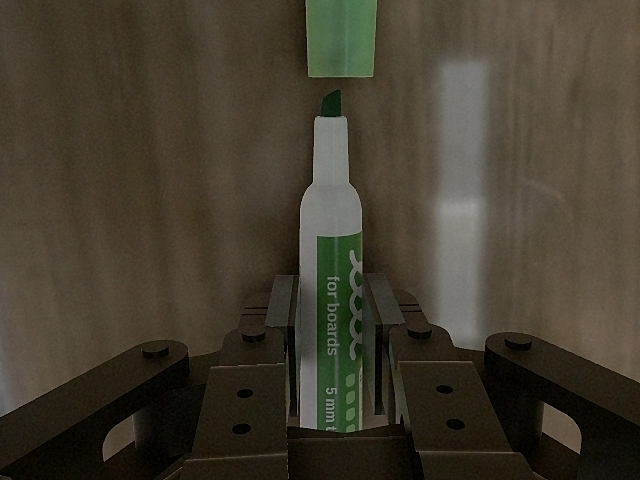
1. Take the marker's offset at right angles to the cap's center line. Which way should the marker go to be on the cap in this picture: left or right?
right

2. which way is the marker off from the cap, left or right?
left
